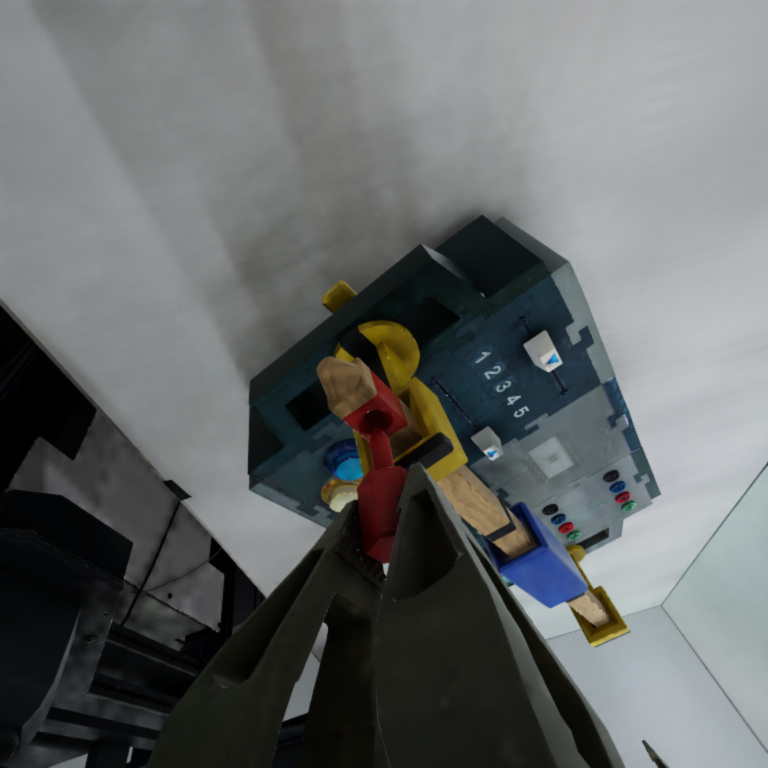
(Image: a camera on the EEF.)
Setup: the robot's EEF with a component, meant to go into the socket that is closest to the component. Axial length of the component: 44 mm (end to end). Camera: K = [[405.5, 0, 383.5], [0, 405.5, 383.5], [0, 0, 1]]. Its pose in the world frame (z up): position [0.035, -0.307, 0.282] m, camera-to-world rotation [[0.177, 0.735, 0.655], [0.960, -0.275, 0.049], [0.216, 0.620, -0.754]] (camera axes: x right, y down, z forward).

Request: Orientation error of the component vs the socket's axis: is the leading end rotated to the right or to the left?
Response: Right
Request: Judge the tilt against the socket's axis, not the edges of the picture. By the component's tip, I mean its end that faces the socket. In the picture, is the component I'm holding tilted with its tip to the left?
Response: No
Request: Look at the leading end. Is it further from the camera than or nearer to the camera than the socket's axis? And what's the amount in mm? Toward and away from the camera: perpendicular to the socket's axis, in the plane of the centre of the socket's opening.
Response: 2.1 mm further
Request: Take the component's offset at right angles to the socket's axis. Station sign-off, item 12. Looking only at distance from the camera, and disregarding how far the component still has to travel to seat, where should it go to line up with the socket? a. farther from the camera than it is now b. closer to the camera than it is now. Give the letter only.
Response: b
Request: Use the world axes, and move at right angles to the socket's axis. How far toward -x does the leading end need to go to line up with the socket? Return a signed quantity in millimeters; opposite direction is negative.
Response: 2.1
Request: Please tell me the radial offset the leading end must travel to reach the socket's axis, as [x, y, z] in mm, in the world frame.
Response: [-2.1, 0.2, 0.0]
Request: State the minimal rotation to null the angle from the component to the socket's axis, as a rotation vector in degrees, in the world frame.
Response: [-5, -1, 0]
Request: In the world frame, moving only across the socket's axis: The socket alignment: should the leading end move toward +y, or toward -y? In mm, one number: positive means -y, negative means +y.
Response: -0.2
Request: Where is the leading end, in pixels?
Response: (377, 430)
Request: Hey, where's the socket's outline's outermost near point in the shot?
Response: (372, 411)
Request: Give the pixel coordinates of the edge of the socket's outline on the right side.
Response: (391, 417)
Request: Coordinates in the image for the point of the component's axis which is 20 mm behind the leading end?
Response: (385, 477)
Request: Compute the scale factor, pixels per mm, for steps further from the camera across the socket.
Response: 2.0
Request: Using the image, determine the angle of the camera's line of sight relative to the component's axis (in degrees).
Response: 48
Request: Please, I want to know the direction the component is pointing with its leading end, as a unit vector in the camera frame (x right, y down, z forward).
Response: [-0.14, -0.65, 0.74]
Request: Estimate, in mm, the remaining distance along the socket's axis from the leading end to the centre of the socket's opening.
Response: 2.2 mm
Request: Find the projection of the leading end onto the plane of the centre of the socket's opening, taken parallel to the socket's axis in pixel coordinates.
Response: (376, 426)
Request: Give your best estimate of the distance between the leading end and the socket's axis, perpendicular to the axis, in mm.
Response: 2.1
